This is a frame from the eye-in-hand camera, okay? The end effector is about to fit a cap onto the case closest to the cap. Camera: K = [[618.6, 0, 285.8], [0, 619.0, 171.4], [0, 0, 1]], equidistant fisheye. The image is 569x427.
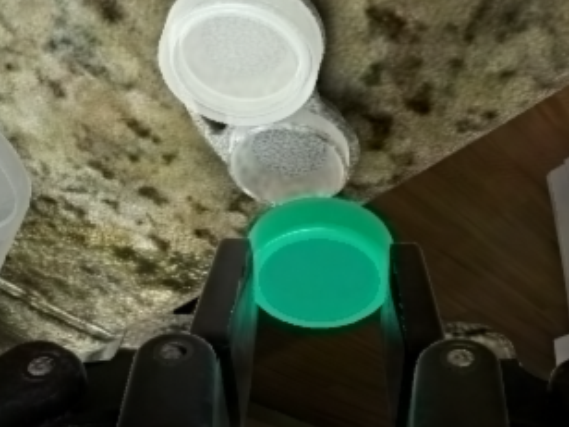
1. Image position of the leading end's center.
(319, 253)
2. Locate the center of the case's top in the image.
(286, 169)
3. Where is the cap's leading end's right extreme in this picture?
(392, 259)
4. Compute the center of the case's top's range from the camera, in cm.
13.9 cm
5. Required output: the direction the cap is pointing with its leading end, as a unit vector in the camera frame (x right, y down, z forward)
[0.06, -0.59, 0.80]
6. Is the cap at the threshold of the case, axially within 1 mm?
no
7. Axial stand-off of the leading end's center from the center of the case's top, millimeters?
18 mm
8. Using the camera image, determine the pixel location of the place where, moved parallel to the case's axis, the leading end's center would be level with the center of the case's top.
(326, 186)
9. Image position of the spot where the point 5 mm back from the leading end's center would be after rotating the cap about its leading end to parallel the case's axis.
(317, 273)
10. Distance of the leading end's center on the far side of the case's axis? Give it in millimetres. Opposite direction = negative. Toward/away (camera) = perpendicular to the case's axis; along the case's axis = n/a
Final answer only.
4
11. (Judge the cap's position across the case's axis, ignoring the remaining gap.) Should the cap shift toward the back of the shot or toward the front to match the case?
Toward the front
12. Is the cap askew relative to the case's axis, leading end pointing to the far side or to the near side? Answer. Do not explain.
far side
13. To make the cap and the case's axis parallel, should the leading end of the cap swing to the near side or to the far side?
near side
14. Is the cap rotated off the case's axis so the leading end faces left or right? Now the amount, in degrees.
left, 2.6°
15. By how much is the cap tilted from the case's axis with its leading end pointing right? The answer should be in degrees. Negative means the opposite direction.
-2.6
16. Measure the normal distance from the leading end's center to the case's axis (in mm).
10 mm
